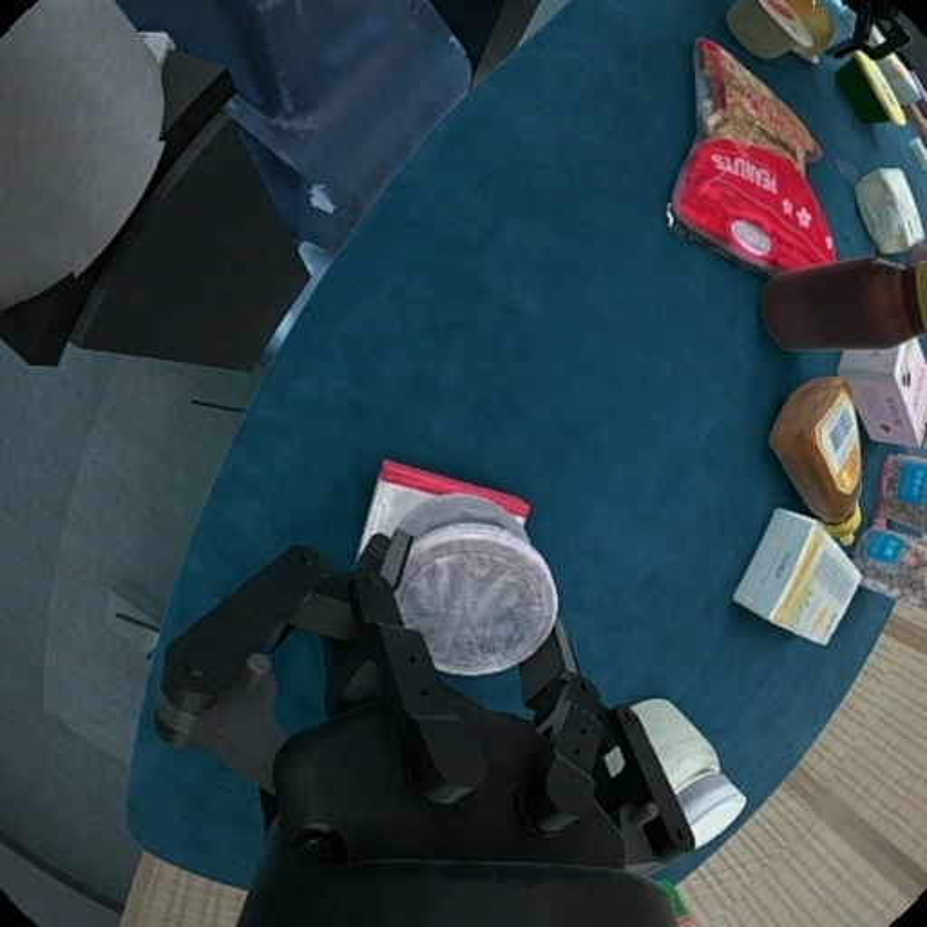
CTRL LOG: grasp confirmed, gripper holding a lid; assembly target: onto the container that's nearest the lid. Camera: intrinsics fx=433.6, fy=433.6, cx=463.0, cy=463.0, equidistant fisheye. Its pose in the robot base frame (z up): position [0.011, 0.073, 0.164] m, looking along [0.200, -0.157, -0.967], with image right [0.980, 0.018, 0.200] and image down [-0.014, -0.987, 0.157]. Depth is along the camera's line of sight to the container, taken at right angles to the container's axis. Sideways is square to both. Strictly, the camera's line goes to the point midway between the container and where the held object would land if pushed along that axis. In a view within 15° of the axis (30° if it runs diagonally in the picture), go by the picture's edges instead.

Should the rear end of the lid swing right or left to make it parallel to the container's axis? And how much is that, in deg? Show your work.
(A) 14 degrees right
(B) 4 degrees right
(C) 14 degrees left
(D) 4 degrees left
Leading end at (471, 598)
10 mm back along its center line: (470, 613)
If it were straight, that would be at (477, 611)
The difference has a component of 6.7 px left
At about 2.81 px/mm, that's 6.7 / 2.81 = 2.4 mm
Its rear end leans asin(2.4 / 10) = 14° that way, so its leading end points right
So: A

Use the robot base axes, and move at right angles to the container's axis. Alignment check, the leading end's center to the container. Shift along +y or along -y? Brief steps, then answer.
Move right ≈ 1.3 mm, along [0.91, 0.42, 0.00]
Move to the far side ≈ -3.7 mm, along [0.42, -0.91, 0.00]
y: 1.3 × 0.42 + -3.7 × -0.91 = 3.9 mm
So: +y

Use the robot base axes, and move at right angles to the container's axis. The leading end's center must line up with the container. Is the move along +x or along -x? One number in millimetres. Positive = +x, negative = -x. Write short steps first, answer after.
Move right ≈ 1.3 mm, along [0.91, 0.42, 0.00]
Move to the far side ≈ -3.7 mm, along [0.42, -0.91, 0.00]
x: 1.3 × 0.91 + -3.7 × 0.42 = -0.4 mm
So: -0.4

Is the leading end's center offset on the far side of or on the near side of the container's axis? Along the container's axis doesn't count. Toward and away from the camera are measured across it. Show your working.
Leading end at (471, 598), container at (465, 579)
Gap along the axis ≈ 9.3 mm
Pushed straight on, it lands at (465, 588)
Its miss has a component of 8.3 px to the far side
Scale that way ≈ 2.23 px/mm
Offset = 8.3 / 2.23 = 3.7 mm
So: far side

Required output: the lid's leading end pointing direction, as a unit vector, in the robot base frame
[0.22, 0.11, -0.97]

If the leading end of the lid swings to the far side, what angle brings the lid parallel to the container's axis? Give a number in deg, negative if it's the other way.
0

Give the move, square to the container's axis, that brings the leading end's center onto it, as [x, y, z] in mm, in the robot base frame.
[-0.4, 3.9, 0.0]

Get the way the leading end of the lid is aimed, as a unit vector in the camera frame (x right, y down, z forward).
[0.02, -0.26, 0.97]
